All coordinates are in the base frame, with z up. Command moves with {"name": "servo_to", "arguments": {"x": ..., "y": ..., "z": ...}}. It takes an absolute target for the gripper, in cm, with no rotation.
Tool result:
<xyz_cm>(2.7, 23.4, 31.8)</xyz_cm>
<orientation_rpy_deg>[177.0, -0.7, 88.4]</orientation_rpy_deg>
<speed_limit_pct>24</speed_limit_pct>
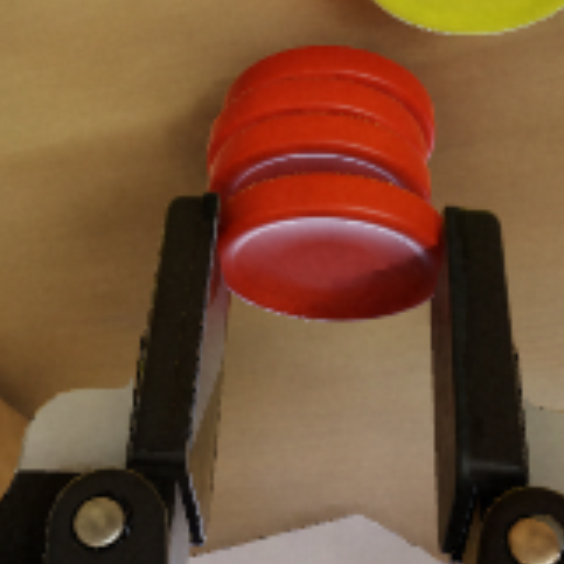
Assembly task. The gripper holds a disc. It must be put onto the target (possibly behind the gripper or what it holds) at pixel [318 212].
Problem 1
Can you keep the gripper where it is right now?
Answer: {"name": "servo_to", "arguments": {"x": 2.7, "y": 23.4, "z": 31.8}}

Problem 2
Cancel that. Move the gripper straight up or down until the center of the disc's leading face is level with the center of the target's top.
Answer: {"name": "servo_to", "arguments": {"x": 2.7, "y": 23.4, "z": 31.1}}
